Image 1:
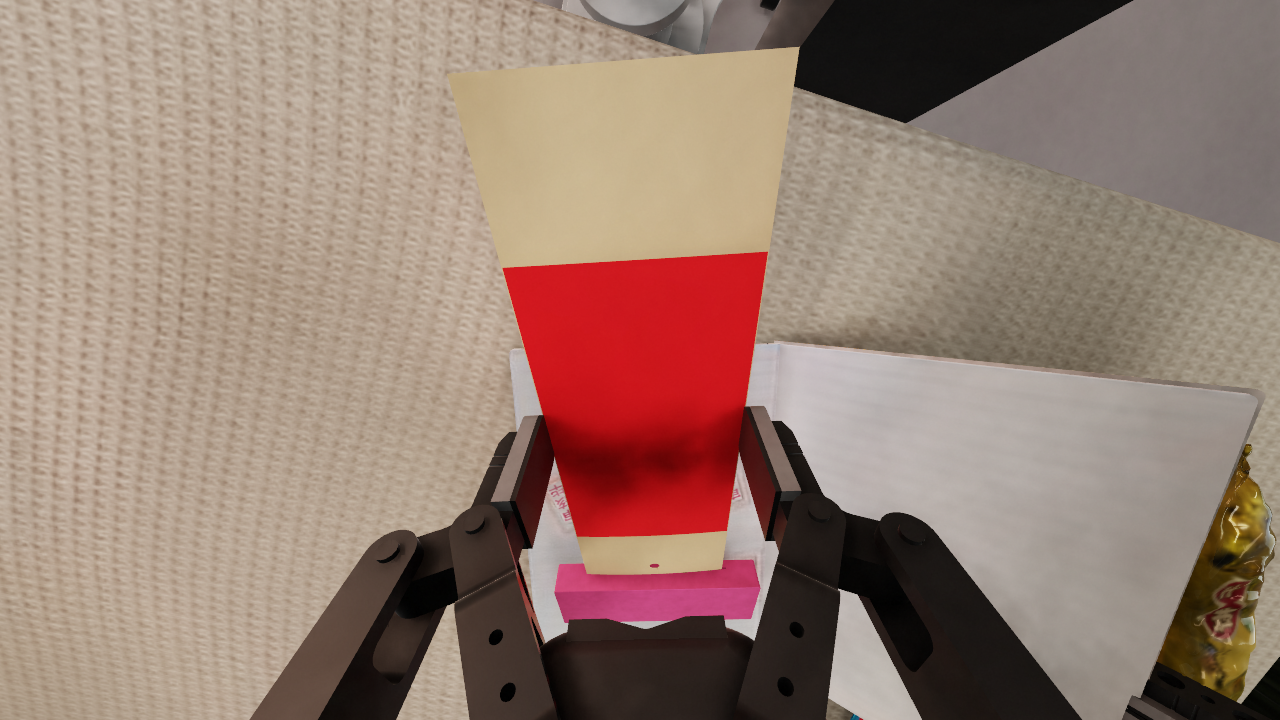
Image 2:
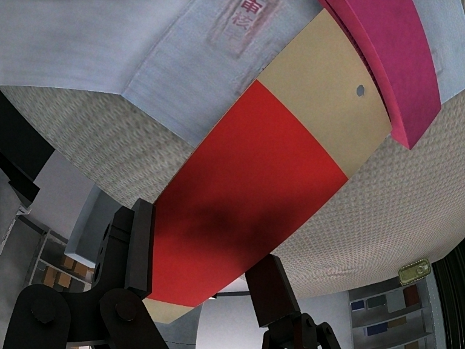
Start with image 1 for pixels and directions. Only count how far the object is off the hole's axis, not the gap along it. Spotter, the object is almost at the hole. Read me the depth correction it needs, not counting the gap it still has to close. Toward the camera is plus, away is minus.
-2.0 mm

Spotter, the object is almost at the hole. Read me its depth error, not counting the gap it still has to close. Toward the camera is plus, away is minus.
+2.0 mm

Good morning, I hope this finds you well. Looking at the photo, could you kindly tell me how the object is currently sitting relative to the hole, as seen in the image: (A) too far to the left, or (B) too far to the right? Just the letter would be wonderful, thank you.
A

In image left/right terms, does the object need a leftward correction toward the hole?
No
